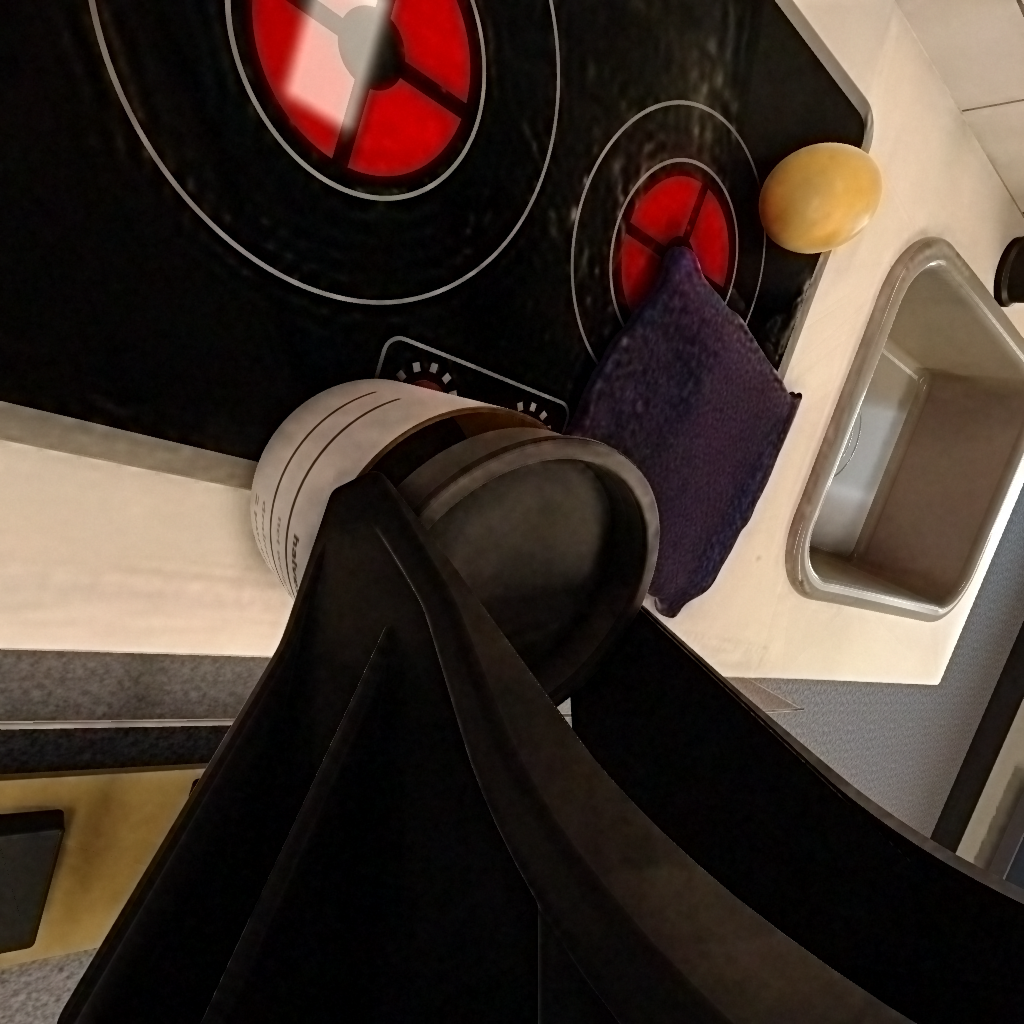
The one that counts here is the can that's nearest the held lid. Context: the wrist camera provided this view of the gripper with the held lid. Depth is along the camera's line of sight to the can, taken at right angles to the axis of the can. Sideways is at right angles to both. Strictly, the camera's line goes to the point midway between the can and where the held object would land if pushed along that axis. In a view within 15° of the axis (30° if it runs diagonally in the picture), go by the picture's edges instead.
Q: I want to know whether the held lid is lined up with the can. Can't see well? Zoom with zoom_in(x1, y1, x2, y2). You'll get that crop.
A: zoom_in(170, 350, 630, 810)
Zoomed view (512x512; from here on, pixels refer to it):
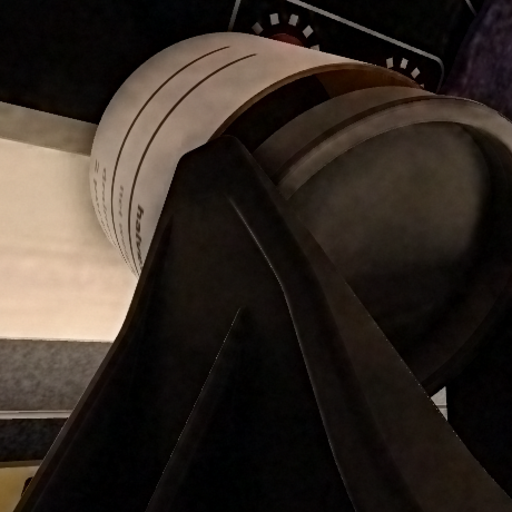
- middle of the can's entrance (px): (335, 237)
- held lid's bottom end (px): (356, 247)
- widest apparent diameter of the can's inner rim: 342 px
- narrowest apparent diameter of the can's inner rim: 267 px
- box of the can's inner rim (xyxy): [171, 69, 463, 391]
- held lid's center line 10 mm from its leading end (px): (387, 277)
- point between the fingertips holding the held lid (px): (357, 210)
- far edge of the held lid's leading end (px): (445, 302)
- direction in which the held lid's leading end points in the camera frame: [-0.53, -0.44, 0.72]
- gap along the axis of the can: 6.4 mm
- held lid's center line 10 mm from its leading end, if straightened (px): (389, 268)
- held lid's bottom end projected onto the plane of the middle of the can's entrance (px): (337, 235)

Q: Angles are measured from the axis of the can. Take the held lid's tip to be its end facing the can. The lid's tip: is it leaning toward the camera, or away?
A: toward

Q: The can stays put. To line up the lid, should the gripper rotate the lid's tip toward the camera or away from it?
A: Rotate the tip 5° away from the camera.

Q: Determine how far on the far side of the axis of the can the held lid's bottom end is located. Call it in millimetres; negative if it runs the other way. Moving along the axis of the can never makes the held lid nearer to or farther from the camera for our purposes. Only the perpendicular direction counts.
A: 0.2

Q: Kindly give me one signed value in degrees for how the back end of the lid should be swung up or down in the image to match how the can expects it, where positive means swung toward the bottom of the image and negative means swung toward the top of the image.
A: -9°

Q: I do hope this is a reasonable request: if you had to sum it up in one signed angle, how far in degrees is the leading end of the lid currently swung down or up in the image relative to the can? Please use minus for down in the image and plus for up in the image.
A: +9°
